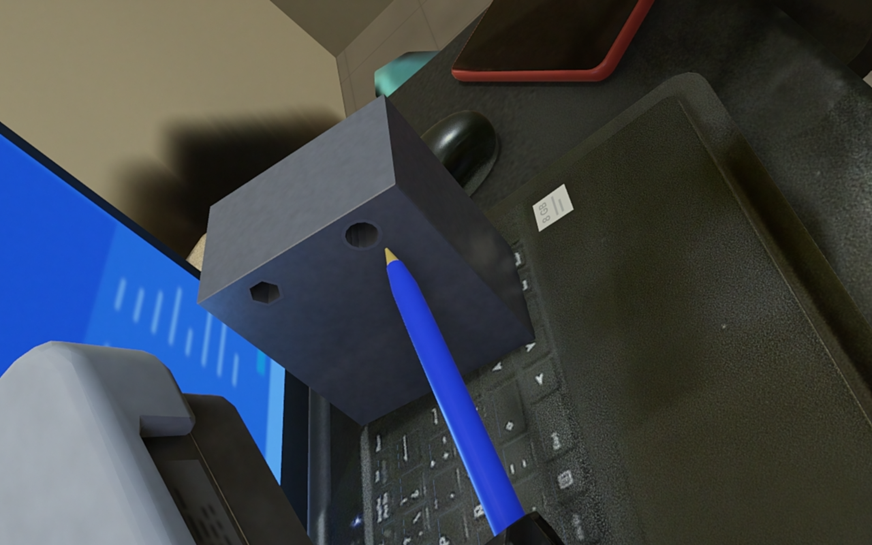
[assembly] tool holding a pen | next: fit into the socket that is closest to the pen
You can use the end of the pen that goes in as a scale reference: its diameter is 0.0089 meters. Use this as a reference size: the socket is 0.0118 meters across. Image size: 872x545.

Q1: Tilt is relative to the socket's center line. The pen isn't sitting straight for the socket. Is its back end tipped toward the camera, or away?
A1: Toward
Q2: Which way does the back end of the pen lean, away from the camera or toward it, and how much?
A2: Toward the camera, 4 degrees.
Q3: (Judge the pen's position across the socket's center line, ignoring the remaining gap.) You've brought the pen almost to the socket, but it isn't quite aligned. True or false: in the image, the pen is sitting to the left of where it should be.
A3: False
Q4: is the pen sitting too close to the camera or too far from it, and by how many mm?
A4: too close to the camera, 1.7 mm
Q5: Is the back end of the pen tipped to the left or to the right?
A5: right
